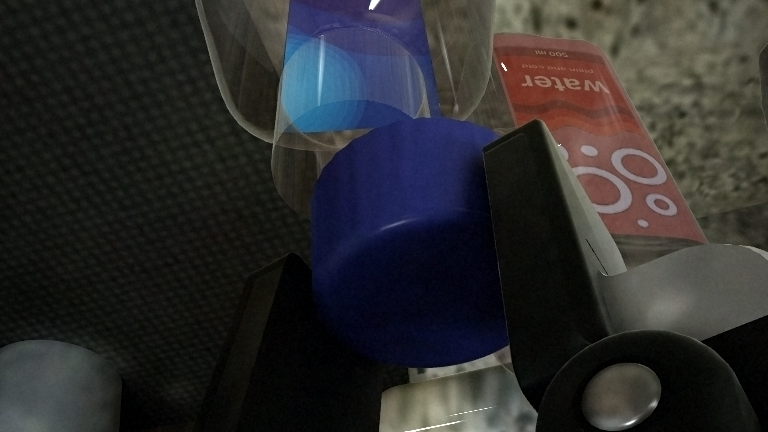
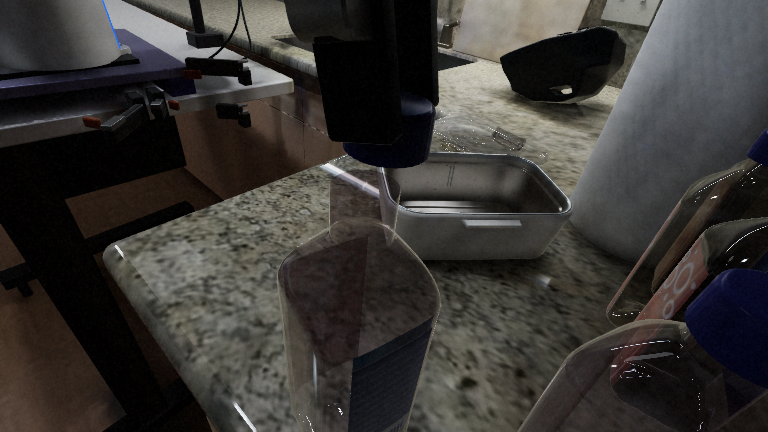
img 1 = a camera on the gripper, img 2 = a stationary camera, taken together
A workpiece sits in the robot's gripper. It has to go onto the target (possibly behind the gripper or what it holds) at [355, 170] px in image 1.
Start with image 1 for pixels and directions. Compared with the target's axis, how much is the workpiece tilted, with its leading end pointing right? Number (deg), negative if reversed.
-1

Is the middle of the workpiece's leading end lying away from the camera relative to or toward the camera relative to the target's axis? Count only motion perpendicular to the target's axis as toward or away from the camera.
Toward
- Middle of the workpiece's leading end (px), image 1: (422, 208)
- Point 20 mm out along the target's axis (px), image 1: (358, 265)
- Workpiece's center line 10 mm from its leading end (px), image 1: (430, 261)
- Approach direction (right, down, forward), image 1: [-0.05, -0.68, 0.73]
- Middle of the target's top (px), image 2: (365, 187)
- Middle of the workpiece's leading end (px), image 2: (386, 147)
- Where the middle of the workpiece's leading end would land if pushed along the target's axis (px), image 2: (382, 178)
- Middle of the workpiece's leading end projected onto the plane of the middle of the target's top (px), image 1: (415, 152)

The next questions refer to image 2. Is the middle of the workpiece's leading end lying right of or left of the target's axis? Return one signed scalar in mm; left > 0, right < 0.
-6

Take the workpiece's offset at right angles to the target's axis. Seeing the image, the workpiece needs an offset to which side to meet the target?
The left
